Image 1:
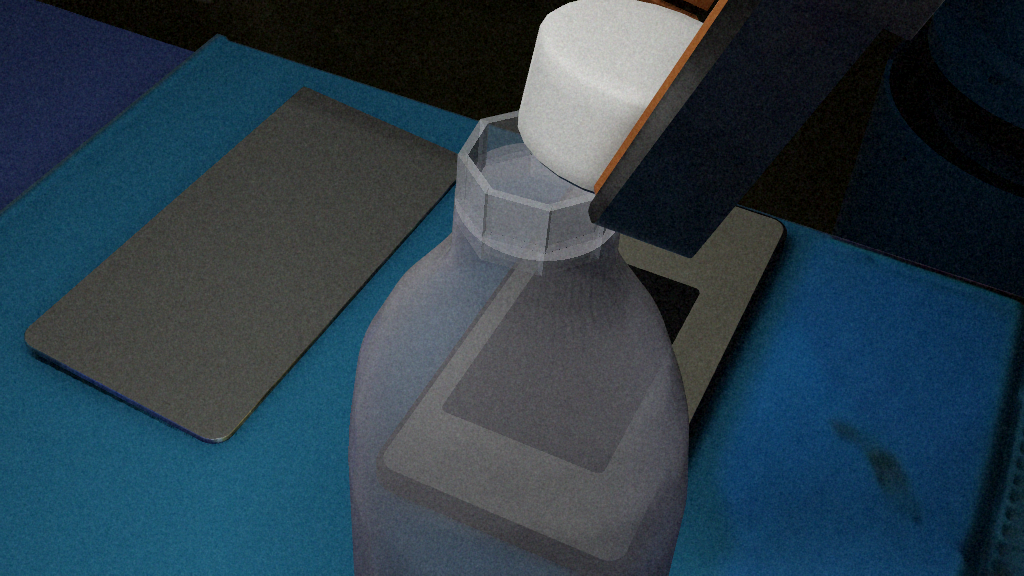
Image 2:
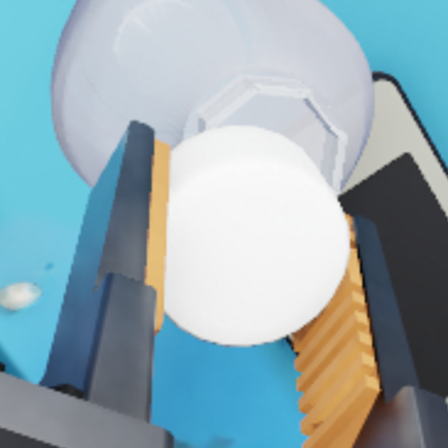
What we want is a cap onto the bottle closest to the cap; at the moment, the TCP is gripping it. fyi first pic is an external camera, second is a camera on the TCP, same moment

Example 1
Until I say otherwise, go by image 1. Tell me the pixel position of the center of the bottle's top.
x=543, y=155
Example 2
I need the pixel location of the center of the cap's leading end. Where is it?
x=618, y=146
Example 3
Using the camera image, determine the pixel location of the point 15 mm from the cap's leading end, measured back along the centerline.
x=646, y=54
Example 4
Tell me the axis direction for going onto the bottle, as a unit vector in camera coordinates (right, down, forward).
[-0.06, 0.72, 0.69]
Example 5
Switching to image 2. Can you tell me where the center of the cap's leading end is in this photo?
x=232, y=214
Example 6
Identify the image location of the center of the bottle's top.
x=273, y=159
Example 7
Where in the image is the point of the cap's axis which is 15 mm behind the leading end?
x=248, y=256
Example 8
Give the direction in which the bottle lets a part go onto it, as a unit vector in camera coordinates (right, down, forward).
[-0.13, -0.25, 0.96]
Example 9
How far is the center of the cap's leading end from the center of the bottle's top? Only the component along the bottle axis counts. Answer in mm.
4 mm
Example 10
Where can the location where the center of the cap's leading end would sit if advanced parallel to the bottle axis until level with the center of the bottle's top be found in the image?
x=228, y=208
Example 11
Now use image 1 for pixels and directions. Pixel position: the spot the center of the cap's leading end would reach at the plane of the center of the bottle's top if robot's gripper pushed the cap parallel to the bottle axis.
x=615, y=167
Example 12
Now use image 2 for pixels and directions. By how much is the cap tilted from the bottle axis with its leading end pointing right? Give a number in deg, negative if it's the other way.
+0.8
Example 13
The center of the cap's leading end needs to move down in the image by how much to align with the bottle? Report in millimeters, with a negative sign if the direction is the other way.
-8
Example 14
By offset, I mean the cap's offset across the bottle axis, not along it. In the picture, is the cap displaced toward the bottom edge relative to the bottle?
Yes
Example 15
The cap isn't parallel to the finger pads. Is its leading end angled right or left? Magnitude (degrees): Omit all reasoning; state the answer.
left, 0.1°
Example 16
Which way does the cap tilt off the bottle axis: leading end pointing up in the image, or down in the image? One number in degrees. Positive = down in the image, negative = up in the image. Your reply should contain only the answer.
-9.6
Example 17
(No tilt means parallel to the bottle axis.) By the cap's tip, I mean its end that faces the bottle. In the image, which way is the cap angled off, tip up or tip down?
Tip up
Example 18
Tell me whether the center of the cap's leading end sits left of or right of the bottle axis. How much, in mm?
left, 7 mm
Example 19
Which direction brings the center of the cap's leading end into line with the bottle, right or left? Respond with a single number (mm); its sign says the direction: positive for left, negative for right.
-7
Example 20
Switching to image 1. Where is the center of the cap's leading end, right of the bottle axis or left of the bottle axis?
right
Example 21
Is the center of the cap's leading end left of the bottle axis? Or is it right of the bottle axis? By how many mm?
right, 11 mm
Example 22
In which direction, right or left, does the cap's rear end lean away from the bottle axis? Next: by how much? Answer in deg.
right, 8.0°
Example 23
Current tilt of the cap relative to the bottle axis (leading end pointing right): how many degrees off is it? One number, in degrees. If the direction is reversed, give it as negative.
-8.0
